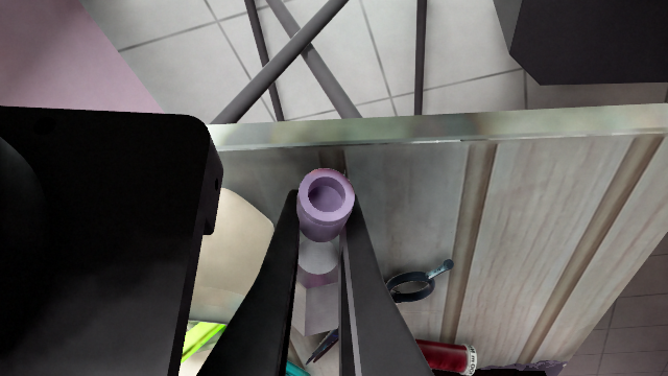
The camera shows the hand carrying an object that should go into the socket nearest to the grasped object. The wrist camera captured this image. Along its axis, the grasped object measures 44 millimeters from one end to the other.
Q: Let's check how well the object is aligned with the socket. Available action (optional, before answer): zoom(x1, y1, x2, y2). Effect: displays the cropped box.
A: zoom(170, 40, 460, 330)
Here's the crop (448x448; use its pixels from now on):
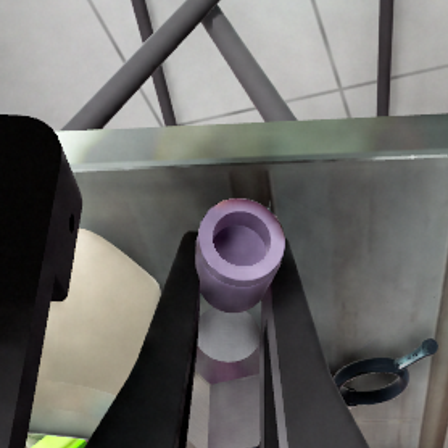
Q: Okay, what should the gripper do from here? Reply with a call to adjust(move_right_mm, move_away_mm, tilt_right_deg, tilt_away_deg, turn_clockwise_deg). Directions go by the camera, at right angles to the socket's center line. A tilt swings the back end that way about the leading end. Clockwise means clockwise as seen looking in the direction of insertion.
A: adjust(-0.1, -1.5, -1, 26, 0)
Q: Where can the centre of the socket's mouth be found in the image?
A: (227, 332)
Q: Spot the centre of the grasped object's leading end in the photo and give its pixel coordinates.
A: (231, 282)
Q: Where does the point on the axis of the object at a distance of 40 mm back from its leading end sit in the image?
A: (240, 242)
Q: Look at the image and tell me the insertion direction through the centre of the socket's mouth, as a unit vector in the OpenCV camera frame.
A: [-0.07, 0.63, 0.77]
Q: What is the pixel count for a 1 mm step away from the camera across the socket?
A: 3.9
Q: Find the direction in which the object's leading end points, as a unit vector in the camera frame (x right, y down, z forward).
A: [-0.06, 0.22, 0.97]
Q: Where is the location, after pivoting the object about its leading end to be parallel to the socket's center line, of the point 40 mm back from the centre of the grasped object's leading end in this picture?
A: (241, 143)
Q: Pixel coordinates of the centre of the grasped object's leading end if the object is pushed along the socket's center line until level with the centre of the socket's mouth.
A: (228, 326)
